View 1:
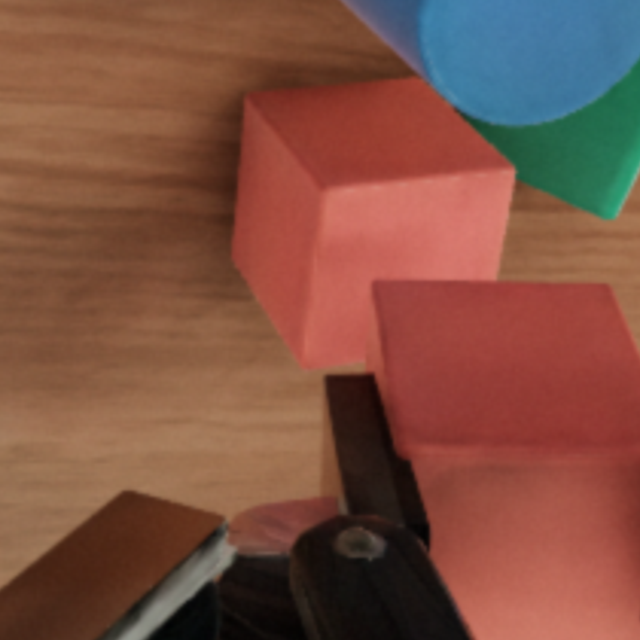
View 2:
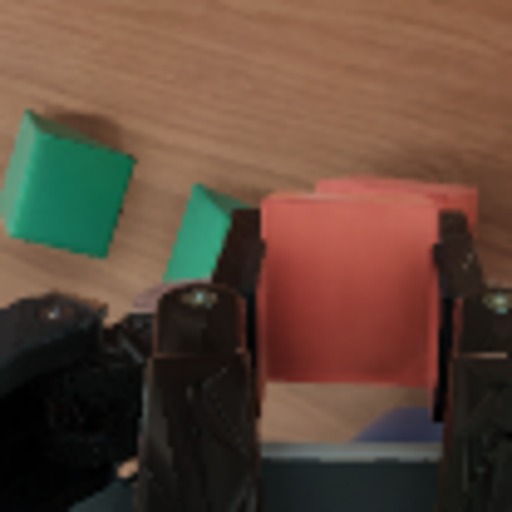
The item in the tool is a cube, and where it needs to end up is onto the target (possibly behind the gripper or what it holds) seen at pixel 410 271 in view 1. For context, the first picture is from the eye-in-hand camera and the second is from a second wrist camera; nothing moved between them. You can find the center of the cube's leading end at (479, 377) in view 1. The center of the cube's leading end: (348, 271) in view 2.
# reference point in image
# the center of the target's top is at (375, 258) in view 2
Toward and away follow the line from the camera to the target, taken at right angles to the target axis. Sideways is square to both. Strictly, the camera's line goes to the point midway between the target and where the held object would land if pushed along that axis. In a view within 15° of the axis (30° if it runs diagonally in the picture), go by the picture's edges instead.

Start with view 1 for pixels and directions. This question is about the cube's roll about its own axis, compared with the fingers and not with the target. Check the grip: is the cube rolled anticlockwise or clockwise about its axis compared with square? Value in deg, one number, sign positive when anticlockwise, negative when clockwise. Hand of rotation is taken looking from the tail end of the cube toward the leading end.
-1

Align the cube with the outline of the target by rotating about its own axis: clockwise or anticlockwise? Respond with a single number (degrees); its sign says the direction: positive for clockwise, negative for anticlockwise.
3

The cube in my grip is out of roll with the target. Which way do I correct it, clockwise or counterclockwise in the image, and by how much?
Clockwise, by 3°.

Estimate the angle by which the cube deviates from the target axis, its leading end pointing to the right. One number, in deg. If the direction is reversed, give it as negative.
16

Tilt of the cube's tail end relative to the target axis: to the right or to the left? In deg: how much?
Left, 16°

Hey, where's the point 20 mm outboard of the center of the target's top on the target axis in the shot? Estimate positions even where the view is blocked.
(480, 358)

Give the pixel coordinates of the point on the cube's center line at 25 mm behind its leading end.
(516, 528)

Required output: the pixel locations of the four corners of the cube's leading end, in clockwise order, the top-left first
(369, 275), (612, 280), (580, 472), (355, 467)

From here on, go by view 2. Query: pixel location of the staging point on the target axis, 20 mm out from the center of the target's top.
(344, 270)

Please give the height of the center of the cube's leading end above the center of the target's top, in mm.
23.2 mm

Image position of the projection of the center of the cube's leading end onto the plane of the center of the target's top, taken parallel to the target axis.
(383, 257)

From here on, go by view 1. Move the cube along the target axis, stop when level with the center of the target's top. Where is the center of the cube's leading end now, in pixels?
(397, 275)

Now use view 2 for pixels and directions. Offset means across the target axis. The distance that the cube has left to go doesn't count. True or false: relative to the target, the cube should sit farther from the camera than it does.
True

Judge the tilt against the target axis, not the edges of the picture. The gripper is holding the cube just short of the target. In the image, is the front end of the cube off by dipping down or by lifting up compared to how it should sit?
up
